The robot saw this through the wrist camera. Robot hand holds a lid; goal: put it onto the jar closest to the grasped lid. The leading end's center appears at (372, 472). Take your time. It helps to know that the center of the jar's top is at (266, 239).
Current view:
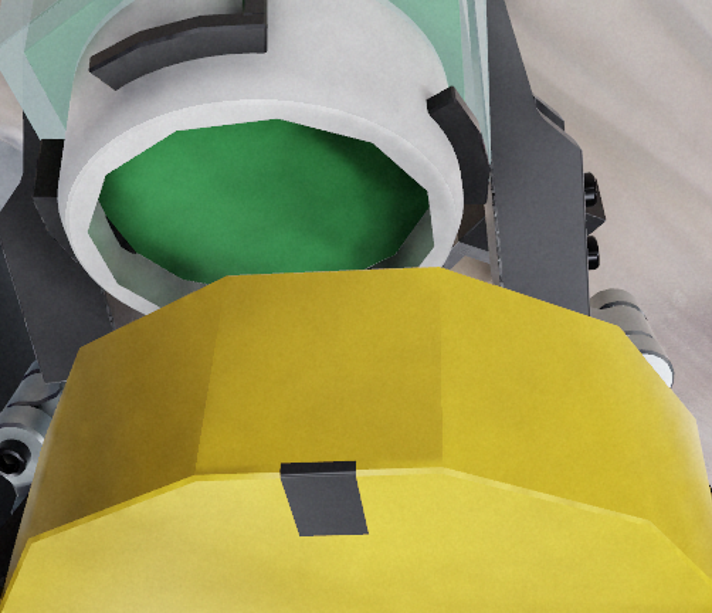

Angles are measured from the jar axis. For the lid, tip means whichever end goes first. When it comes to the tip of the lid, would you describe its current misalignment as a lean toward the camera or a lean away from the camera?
Away
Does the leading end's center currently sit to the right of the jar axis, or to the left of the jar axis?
right
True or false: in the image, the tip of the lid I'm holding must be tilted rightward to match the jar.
False
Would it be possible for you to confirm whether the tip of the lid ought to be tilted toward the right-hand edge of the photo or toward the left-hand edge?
It ought to be tilted toward the left-hand edge.
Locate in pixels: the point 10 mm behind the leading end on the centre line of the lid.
(369, 566)
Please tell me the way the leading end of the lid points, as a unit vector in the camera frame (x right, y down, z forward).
[0.00, -0.77, 0.64]
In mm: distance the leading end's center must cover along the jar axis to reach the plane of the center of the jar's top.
29.5 mm
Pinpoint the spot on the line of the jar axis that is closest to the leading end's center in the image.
(267, 477)
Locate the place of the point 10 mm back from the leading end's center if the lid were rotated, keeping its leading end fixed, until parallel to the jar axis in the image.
(378, 570)
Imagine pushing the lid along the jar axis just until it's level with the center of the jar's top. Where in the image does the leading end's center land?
(357, 237)
